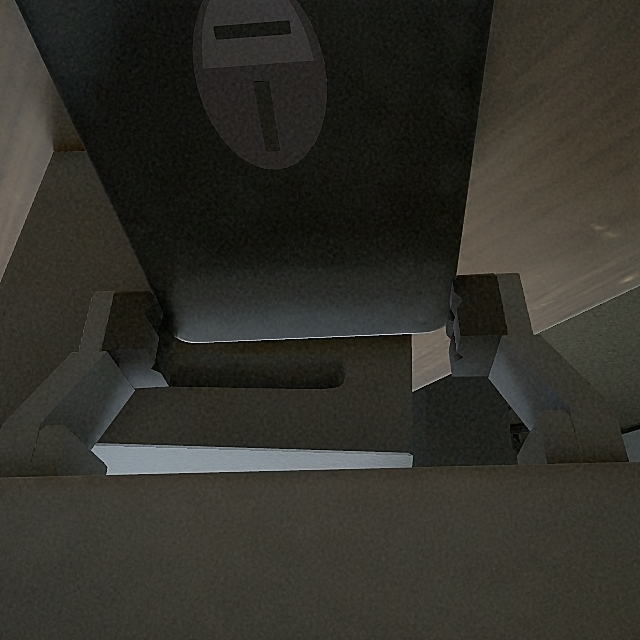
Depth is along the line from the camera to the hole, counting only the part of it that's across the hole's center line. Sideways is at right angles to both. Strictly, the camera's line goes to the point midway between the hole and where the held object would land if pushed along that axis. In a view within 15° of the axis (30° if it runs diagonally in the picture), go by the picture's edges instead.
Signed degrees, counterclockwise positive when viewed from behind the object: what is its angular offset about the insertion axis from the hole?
+4

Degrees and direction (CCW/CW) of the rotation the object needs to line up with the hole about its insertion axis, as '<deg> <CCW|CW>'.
4 CW

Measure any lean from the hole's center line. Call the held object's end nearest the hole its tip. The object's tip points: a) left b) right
a

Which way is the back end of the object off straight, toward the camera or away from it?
Away from the camera, by 5°.

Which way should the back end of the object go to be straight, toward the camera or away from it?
Toward the camera, by 5°.

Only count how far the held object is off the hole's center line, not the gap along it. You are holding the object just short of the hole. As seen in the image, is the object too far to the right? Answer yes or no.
Yes

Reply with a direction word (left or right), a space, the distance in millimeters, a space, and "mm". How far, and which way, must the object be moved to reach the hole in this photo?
left 27 mm

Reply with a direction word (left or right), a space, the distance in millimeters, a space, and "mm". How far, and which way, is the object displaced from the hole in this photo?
right 27 mm
